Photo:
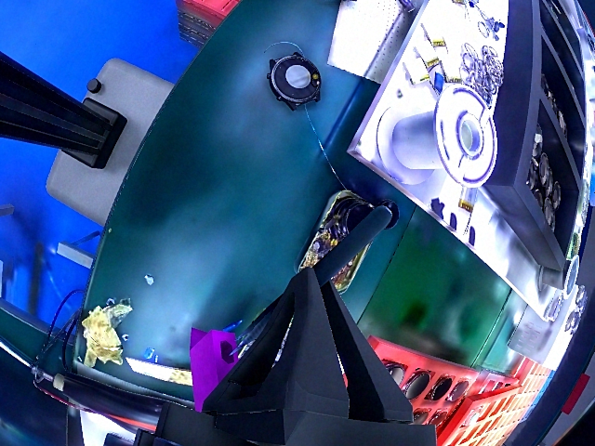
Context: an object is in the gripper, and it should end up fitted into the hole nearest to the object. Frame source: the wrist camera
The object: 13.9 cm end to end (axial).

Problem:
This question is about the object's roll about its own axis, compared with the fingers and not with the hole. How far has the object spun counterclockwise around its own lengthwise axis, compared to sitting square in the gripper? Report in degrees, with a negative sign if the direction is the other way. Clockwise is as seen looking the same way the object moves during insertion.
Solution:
-10

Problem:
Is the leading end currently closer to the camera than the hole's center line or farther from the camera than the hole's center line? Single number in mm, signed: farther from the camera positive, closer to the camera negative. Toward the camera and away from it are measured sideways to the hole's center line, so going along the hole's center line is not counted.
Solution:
+2

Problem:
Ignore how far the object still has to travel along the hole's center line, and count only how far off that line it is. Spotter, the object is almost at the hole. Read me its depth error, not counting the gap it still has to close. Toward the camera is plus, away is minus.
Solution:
-2 mm

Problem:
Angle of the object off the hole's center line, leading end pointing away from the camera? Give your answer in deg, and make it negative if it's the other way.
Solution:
+2

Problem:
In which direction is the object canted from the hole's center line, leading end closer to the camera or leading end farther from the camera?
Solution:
farther

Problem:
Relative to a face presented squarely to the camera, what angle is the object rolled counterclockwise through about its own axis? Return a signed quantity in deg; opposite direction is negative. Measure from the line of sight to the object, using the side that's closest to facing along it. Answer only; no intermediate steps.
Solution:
+24

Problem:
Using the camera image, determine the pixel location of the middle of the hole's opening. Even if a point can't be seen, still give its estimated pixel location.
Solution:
(227, 352)

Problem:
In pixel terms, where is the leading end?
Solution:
(232, 347)

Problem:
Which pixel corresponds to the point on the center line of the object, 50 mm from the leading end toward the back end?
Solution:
(271, 316)

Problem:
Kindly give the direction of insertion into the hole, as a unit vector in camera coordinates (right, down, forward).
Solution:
[-0.62, 0.66, 0.42]

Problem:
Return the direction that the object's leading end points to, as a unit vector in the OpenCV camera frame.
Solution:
[-0.60, 0.66, 0.45]

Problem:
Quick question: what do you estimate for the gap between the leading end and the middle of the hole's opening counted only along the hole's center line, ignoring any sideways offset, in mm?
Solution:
6 mm

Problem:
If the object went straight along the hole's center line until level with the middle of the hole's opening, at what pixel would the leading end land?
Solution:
(228, 350)

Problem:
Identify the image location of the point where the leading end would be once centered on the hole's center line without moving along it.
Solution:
(230, 349)
